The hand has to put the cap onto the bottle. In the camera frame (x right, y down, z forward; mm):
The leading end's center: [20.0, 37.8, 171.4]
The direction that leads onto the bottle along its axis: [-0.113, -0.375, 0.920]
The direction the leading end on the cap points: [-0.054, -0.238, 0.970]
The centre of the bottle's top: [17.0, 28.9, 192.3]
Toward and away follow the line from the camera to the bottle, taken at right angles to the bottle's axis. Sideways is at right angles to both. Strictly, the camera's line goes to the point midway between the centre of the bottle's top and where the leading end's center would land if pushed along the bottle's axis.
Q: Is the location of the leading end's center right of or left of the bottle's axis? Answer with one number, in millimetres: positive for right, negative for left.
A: 0.3

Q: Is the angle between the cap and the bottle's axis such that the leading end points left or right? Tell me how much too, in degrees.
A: 0 deg

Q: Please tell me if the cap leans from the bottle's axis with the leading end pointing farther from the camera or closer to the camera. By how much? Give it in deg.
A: 9 deg farther
